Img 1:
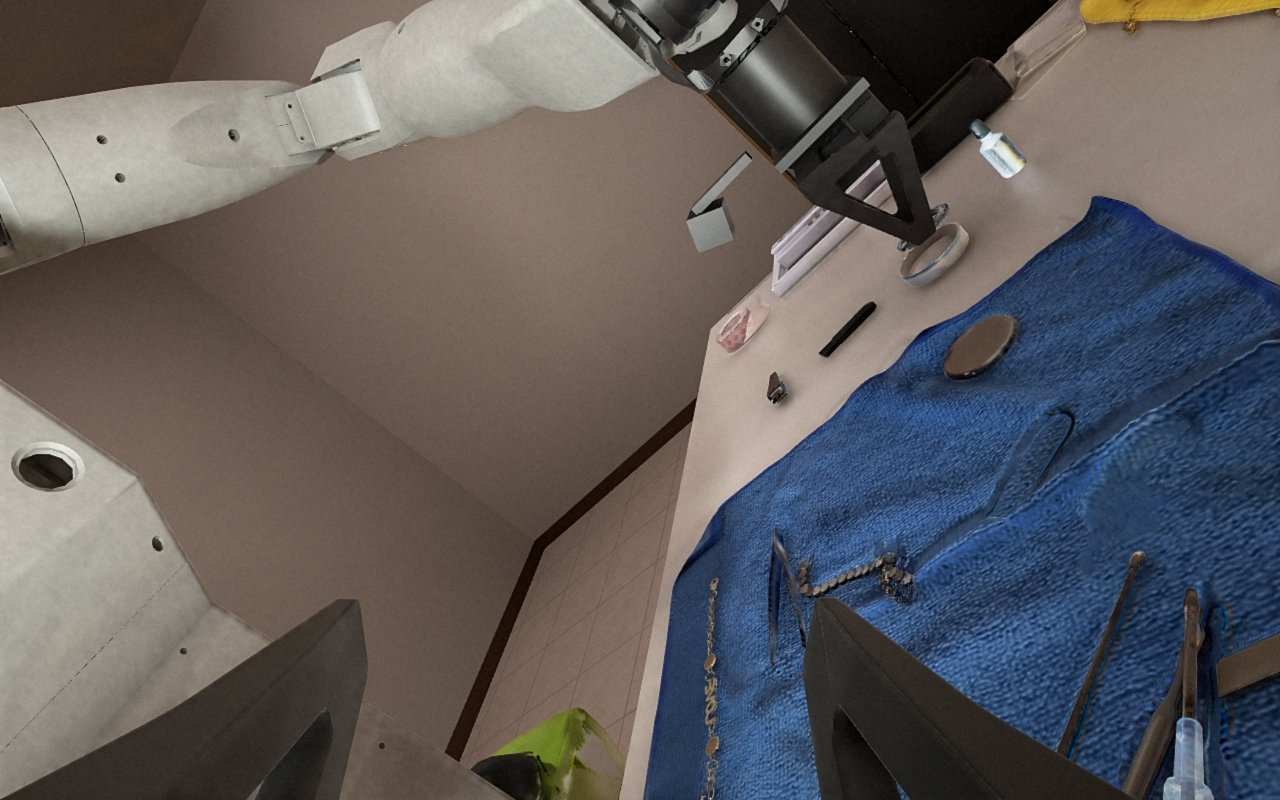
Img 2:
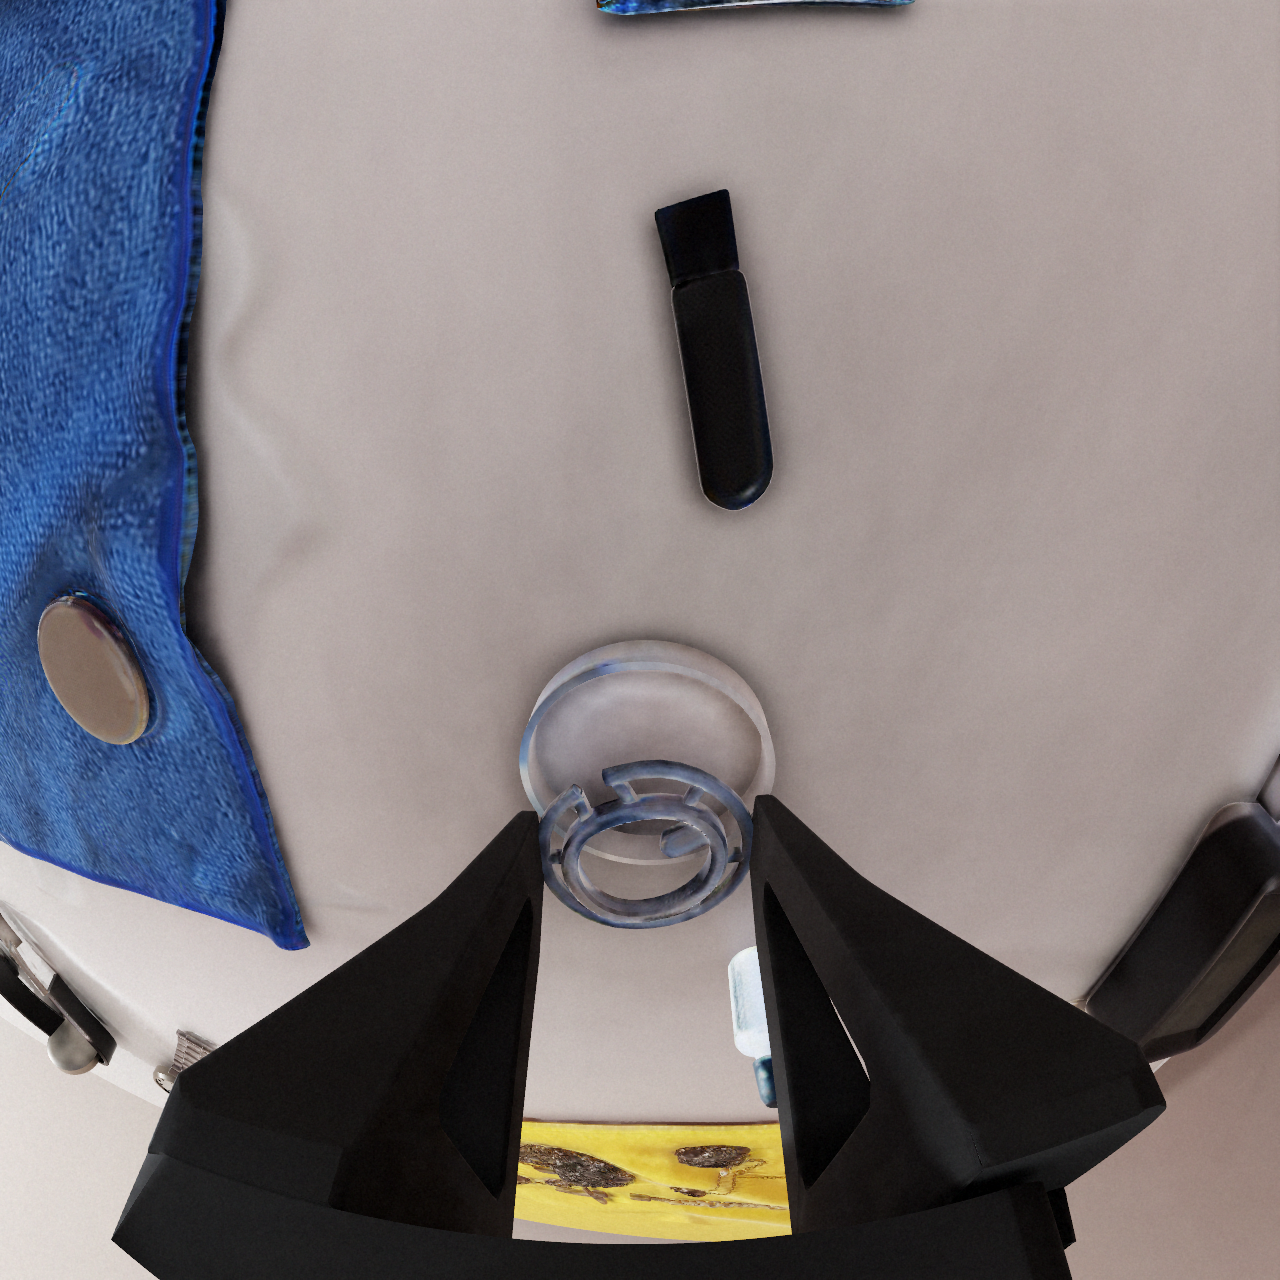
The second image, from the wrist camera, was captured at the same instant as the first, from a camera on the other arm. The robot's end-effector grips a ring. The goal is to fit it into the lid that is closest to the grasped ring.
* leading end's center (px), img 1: [924, 229]
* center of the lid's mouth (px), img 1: [928, 250]
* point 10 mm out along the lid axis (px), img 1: [917, 239]
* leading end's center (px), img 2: [641, 848]
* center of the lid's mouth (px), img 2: [646, 775]
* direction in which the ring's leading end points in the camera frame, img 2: [-0.01, -0.42, 0.91]
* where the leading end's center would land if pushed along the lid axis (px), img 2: [644, 803]
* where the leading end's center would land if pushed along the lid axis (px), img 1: [937, 242]

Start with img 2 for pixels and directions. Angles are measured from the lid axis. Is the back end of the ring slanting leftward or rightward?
It slants rightward.

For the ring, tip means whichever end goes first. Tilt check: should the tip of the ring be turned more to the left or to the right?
right

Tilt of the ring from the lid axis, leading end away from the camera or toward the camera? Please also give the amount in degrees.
1° away

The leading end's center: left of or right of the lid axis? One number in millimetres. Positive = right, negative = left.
0

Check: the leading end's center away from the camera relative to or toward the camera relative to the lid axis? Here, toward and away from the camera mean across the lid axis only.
away

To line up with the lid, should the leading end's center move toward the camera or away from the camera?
toward

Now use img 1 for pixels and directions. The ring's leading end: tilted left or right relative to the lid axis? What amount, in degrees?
1° right

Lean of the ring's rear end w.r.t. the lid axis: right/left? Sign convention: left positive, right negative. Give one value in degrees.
1
